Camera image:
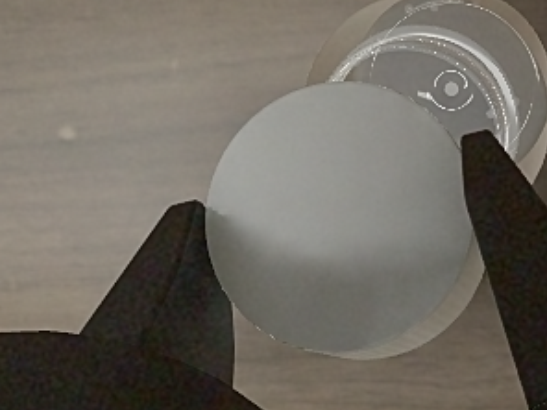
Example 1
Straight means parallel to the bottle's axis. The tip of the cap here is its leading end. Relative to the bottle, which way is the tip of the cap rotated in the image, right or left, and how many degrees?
Right, 3 degrees
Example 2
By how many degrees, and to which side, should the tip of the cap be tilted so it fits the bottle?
3° to the left
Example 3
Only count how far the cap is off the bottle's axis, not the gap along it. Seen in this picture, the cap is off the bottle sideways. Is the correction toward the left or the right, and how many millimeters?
Toward the right, 4.1 mm
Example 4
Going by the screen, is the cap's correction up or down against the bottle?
The correction is up on the screen.
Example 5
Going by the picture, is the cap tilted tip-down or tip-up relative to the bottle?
tip-down
